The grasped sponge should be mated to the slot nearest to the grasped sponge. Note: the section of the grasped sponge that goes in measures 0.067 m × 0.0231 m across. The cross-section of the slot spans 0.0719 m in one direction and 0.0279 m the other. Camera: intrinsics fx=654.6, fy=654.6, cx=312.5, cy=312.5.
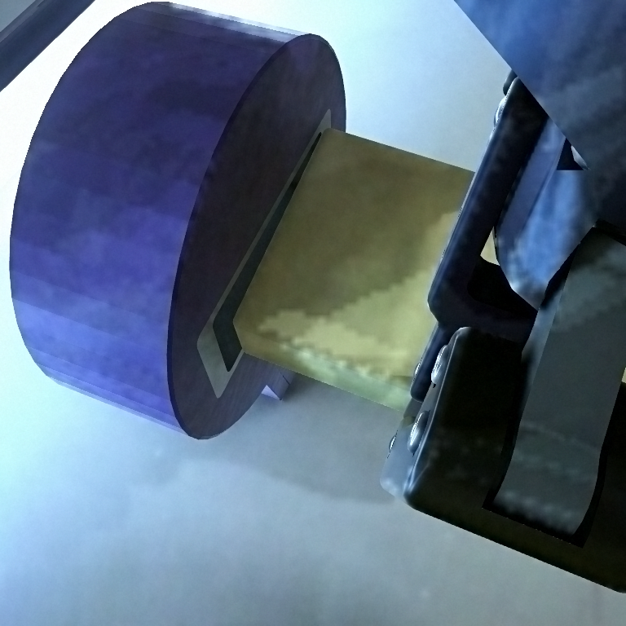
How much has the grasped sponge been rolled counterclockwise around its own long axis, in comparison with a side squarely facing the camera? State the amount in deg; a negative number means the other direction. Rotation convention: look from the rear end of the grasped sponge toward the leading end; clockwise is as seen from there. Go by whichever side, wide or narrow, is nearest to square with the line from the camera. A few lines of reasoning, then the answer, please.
Across its leading end, its midline runs from (235, 338) to (325, 148)
Square to the camera, that would run from (247, 346) to (320, 124)
So it's rolled about 27° clockwise
Final answer: -27
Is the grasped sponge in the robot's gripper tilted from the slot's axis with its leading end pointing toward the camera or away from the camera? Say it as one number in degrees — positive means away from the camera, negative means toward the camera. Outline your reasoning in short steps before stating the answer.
Leading end at (283, 237)
30 mm back along its center line: (381, 270)
If it were straight, that would be at (382, 267)
The difference has a component of 1.0 px away from the camera
At about 0.54 px/mm, that's 1.0 / 0.54 = 1.9 mm
Its rear end leans asin(1.9 / 30) = 4° that way, so its leading end points toward the camera
Final answer: -4
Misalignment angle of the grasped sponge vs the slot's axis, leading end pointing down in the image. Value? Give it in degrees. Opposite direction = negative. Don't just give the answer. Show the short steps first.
Leading end at (283, 237)
30 mm back along its center line: (381, 270)
If it were straight, that would be at (382, 267)
The difference has a component of 3.2 px down in the image
At about 3.6 px/mm, that's 3.2 / 3.6 = 0.9 mm
Its rear end leans asin(0.9 / 30) = 2° that way, so its leading end points up in the image
Final answer: -2
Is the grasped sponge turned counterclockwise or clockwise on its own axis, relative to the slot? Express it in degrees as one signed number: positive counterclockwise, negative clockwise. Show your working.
Across its leading end, its midline runs from (235, 338) to (325, 148)
Matched to the slot, that would run from (233, 331) to (325, 157)
So it's rolled about 8° counterclockwise
Final answer: +8
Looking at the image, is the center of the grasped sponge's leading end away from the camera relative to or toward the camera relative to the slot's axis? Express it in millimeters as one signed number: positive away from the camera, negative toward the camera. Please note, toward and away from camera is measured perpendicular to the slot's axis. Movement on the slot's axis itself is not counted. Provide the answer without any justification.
+0.7
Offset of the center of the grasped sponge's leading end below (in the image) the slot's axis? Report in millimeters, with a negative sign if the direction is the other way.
-3.6
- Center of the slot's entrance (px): (276, 248)
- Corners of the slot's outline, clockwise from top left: (321, 128), (323, 193), (228, 374), (211, 323)
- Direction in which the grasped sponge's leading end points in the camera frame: [-0.93, -0.33, 0.17]
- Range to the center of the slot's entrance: 19.0 cm
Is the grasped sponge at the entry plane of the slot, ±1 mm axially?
Yes
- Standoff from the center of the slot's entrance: 0.9 mm
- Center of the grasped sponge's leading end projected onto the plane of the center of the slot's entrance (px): (280, 236)
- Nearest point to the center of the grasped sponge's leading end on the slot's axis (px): (278, 249)
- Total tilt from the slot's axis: 4°
